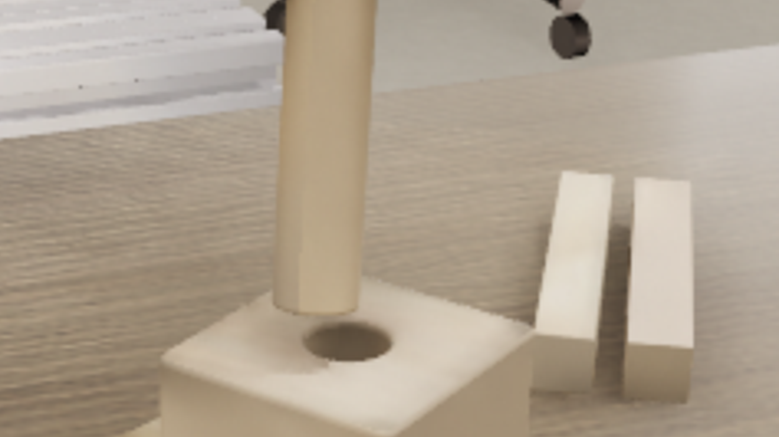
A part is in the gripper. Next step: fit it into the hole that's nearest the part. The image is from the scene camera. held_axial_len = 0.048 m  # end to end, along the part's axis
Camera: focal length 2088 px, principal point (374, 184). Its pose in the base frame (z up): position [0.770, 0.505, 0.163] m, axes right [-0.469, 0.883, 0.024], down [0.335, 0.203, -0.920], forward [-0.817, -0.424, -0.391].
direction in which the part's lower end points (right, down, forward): [-0.06, 0.98, 0.17]
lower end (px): (315, 307)
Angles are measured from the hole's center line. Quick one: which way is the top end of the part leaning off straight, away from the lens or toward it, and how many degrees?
Away from the lens, 13°
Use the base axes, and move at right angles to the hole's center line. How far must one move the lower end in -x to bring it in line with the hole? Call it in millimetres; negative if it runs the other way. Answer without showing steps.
4.9
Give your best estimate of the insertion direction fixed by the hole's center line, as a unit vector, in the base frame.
[0.00, 0.00, -1.00]
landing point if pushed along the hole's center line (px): (314, 354)
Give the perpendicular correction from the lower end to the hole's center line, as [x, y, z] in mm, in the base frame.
[-4.9, 1.3, 0.0]
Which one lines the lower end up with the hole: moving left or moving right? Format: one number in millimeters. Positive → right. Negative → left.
3.5
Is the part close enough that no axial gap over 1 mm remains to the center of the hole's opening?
no
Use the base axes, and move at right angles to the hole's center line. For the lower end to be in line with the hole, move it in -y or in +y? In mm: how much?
+y, 1.3 mm
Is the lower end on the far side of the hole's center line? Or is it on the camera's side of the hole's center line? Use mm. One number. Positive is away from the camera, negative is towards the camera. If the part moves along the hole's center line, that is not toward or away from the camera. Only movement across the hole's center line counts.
-3.6
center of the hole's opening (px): (347, 339)
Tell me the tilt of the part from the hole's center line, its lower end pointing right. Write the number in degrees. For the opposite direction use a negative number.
-2
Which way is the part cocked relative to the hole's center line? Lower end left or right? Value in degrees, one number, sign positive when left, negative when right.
2
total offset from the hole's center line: 5.1 mm
